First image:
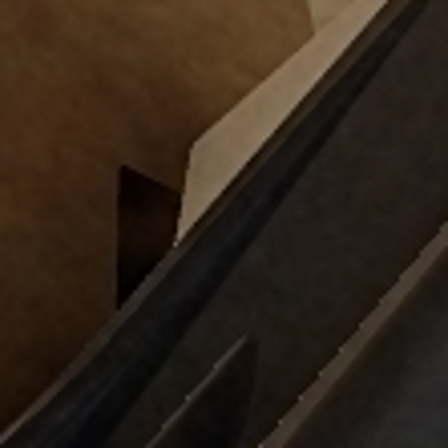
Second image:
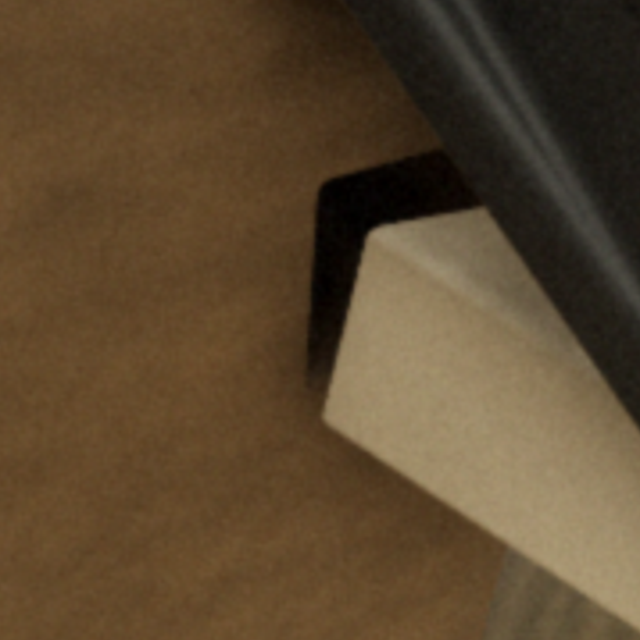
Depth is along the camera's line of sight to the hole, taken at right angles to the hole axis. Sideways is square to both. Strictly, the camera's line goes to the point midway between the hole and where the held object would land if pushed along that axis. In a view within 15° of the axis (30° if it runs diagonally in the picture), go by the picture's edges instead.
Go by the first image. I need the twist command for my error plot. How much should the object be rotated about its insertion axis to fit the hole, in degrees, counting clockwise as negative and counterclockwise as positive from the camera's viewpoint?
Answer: 8°
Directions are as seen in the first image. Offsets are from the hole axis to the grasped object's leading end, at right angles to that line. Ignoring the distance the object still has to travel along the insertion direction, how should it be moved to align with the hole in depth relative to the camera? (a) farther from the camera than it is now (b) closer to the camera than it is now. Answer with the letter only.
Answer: b
